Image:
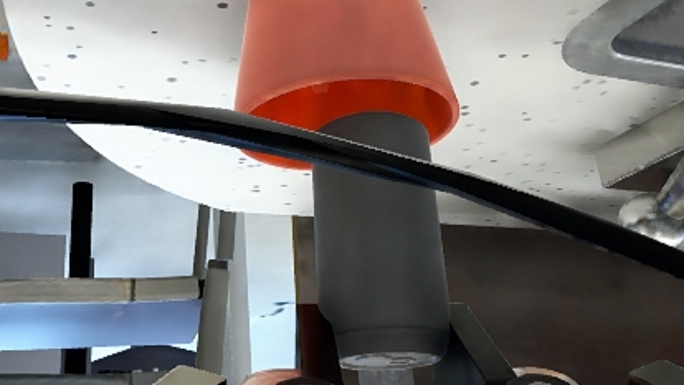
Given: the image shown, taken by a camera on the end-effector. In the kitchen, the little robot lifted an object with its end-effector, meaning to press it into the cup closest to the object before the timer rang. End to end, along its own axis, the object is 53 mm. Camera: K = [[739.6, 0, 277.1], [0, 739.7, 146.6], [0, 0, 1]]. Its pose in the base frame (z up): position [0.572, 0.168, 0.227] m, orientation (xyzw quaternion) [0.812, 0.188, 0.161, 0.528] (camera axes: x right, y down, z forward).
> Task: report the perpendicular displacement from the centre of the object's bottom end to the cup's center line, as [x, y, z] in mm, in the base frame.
[-0.1, -9.4, 0.0]
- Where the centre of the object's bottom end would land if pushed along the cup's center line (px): [366, 115]

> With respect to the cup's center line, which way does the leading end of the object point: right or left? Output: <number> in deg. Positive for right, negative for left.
2

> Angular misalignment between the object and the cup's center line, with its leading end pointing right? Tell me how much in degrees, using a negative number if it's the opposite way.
2
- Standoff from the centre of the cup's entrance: 5 mm
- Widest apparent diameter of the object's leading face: 115 px
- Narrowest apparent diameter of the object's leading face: 50 px
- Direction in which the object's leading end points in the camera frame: [-0.02, -0.90, 0.43]

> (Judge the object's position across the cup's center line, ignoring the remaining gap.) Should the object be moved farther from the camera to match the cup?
Yes

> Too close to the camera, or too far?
Too close.

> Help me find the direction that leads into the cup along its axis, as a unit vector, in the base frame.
[0.00, 0.00, -1.00]
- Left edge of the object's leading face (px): [312, 138]
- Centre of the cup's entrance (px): [344, 130]
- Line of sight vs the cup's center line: 66 degrees
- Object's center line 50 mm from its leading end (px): [386, 346]
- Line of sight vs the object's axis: 64 degrees
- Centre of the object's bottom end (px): [368, 133]

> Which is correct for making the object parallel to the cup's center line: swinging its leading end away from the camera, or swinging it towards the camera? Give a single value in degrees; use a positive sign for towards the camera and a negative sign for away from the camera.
3

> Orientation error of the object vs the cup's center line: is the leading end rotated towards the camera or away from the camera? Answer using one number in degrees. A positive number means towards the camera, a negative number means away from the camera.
-3
